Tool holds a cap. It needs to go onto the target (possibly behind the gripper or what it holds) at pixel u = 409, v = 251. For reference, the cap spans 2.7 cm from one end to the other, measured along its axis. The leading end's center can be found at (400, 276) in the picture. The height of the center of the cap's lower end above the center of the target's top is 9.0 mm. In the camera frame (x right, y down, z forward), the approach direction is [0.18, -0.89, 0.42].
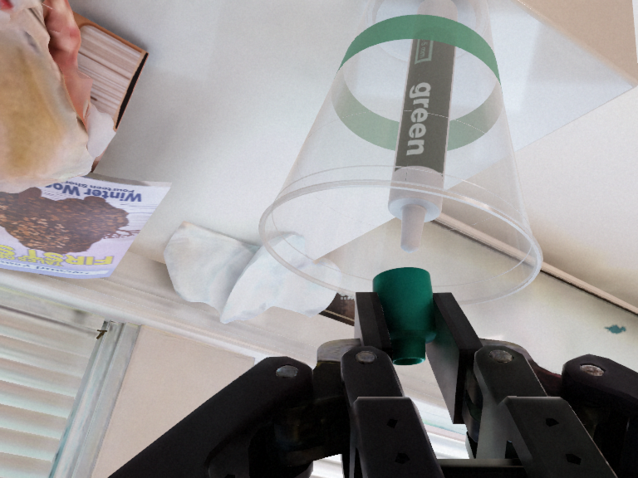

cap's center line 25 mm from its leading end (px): (407, 354)
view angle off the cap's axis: 67°
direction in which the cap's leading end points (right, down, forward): [-0.01, -0.89, 0.45]
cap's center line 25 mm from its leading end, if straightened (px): (391, 353)
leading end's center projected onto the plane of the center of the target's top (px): (403, 251)

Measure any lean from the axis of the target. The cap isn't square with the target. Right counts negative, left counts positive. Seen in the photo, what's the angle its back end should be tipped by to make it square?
11°

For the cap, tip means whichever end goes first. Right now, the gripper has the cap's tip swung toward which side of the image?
Left

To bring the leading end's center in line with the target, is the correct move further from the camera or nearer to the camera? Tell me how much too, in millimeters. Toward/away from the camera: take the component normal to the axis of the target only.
nearer, 0.3 mm

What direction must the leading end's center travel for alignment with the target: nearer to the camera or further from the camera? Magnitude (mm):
nearer, 0.3 mm
